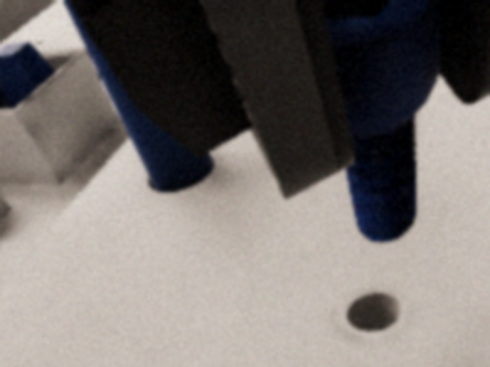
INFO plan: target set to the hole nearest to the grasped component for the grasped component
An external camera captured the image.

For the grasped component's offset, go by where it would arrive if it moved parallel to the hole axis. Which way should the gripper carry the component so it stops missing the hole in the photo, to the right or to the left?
It should carry it to the left.

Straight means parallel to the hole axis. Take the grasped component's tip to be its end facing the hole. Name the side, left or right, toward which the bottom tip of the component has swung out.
right

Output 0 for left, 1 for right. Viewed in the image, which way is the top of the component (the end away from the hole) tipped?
0

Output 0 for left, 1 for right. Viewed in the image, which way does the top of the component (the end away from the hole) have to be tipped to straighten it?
1

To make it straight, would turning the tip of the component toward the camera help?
Yes

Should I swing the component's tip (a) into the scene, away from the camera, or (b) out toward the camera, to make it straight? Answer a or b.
b
